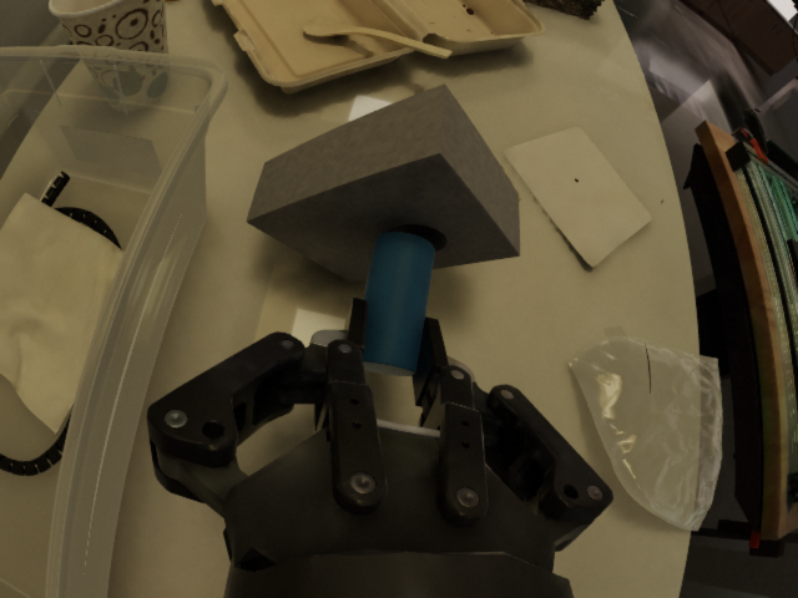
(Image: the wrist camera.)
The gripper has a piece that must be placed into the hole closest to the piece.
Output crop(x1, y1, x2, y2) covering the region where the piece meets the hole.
crop(260, 170, 520, 430)
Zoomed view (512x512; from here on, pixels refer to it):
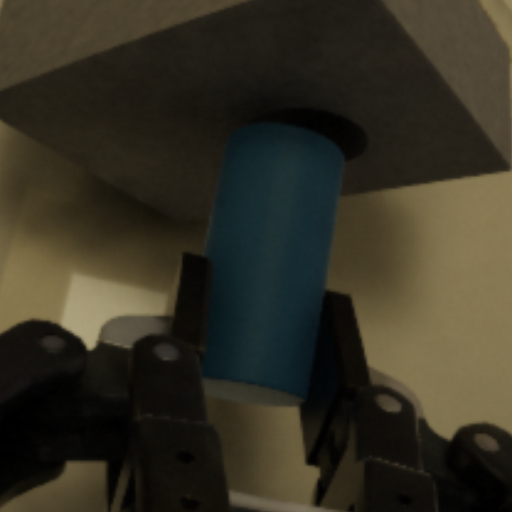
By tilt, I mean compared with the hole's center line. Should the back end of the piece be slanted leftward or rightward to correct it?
It should be slanted rightward.
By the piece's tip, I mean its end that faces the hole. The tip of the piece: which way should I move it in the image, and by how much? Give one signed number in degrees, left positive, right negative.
3°
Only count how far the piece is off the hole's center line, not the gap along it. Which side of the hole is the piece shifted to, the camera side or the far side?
The camera side, 4.3 mm.
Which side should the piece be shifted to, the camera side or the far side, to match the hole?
The far side, 4.3 mm.
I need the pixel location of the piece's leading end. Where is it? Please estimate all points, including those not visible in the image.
(285, 151)
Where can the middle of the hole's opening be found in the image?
(307, 138)
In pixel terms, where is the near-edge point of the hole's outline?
(311, 108)
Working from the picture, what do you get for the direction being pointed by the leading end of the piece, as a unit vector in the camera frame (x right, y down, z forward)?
[0.16, -0.93, 0.32]
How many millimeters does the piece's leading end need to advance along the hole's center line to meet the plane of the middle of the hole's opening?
6.5 mm
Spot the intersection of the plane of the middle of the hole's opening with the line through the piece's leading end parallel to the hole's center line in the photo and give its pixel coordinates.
(287, 128)
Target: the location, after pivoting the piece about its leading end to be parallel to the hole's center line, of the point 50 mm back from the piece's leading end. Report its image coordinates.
(262, 354)
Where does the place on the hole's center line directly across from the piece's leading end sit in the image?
(305, 161)
